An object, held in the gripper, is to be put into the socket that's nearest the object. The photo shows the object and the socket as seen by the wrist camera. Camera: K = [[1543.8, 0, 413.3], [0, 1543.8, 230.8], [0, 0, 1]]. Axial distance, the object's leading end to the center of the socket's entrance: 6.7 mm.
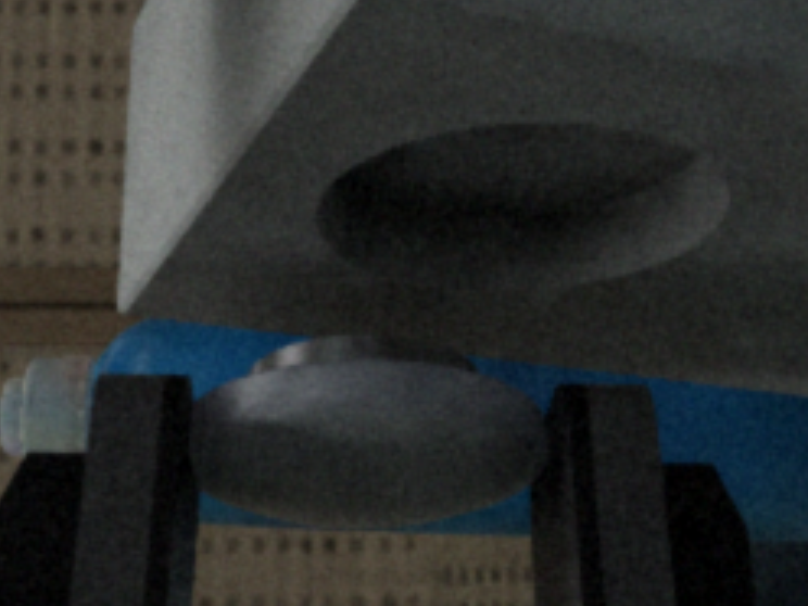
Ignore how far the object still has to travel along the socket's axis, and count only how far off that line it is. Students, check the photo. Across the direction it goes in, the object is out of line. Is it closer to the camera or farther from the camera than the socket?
Farther
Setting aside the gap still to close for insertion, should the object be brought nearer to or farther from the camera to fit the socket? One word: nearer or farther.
nearer
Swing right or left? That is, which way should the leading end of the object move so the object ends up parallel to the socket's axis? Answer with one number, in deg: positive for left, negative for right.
0.2
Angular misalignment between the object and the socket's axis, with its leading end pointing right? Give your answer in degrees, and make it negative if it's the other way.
0.2
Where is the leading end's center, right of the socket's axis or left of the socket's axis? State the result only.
left
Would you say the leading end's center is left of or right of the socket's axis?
left
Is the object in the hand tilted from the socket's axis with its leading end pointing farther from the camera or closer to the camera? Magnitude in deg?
3.8 degrees farther
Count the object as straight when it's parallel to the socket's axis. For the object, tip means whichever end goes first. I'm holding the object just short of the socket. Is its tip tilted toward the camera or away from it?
Away from the camera.
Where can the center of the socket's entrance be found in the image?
(521, 217)
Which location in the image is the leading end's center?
(363, 380)
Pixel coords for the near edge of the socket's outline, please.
(530, 122)
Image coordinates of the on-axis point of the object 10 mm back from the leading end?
(364, 496)
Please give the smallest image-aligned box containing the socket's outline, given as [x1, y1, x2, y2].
[317, 123, 728, 290]
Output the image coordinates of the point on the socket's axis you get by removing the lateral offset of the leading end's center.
(525, 301)
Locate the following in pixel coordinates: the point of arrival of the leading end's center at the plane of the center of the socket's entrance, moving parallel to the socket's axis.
(363, 305)
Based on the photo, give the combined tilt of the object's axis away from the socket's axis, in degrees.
3.8
